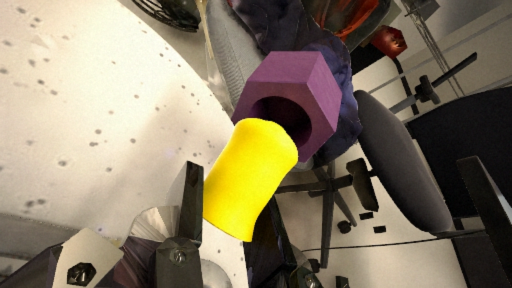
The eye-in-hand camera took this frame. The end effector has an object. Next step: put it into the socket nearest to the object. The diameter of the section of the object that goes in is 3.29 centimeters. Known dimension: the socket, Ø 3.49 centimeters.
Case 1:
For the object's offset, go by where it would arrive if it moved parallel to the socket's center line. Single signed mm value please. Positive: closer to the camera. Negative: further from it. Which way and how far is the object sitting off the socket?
8.2
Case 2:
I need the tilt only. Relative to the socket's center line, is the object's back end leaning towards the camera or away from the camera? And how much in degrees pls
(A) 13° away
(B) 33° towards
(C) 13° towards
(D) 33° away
D
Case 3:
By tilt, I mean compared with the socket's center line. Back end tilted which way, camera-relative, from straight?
Away from the camera.
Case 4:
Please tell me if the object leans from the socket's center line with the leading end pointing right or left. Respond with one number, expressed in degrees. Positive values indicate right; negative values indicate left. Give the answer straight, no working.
7
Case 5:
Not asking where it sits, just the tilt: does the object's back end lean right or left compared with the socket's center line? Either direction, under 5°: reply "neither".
Left
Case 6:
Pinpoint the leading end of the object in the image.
[277, 126]
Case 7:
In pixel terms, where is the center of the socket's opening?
[278, 125]
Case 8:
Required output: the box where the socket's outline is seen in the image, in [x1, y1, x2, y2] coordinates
[248, 96, 311, 150]
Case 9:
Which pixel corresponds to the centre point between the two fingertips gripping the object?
[223, 191]
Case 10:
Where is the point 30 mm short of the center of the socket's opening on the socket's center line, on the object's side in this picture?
[259, 164]
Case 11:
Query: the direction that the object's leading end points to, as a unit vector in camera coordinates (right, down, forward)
[0.53, -0.82, 0.19]
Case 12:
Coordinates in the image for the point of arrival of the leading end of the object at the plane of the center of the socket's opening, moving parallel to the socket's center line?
[283, 113]
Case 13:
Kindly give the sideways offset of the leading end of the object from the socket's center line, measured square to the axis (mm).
8.2
